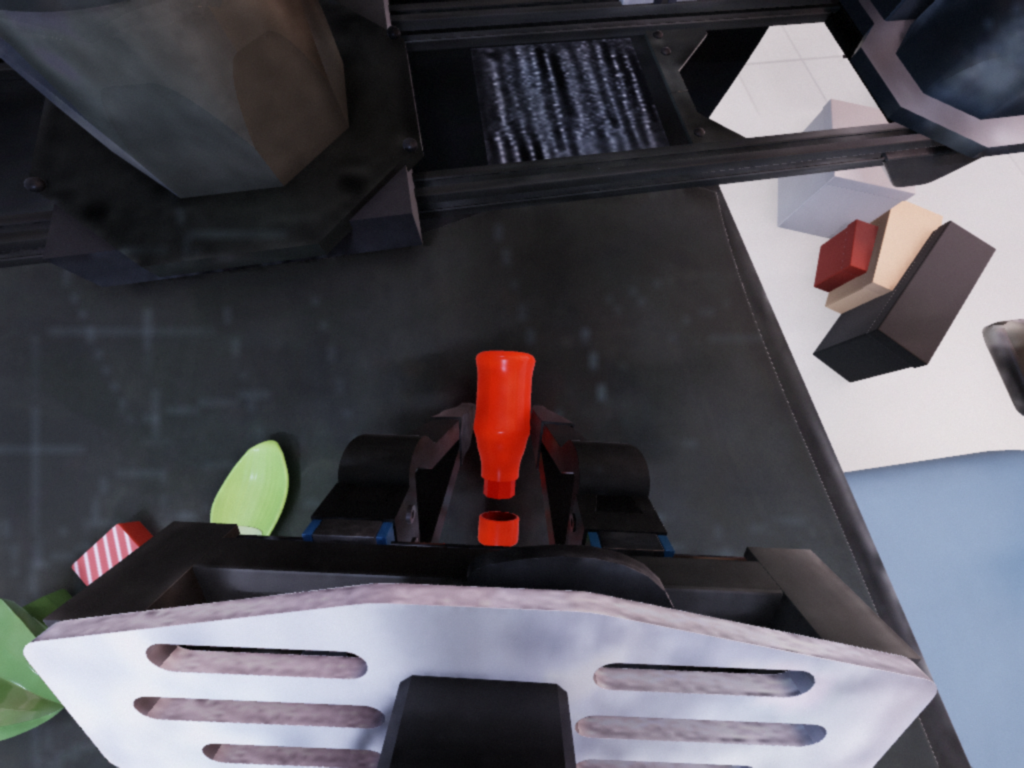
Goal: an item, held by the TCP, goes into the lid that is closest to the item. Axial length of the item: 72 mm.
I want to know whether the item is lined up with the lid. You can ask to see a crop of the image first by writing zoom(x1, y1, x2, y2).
zoom(400, 400, 560, 560)
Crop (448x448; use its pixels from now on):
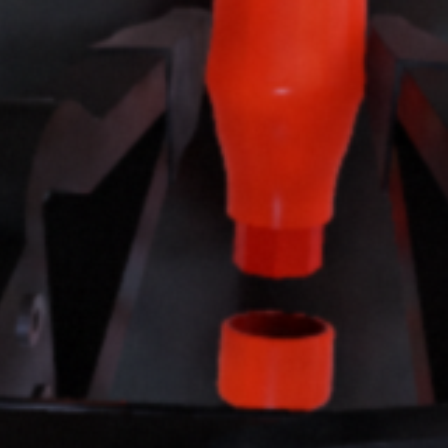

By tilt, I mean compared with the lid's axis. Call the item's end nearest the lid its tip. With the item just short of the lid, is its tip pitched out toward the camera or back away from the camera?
Back away from the camera

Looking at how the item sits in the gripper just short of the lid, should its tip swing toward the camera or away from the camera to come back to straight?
Its tip should swing 7° toward the camera.

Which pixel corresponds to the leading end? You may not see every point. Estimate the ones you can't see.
[277, 263]

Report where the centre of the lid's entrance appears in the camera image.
[278, 325]

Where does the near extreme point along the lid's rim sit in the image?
[277, 338]

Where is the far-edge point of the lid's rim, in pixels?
[278, 313]

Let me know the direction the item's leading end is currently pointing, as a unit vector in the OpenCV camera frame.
[-0.05, 1.00, -0.02]

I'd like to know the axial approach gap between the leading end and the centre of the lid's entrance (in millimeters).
10.9 mm

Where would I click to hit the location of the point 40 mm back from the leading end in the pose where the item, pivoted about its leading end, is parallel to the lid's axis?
[290, 42]

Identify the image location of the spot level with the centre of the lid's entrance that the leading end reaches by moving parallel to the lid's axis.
[273, 327]
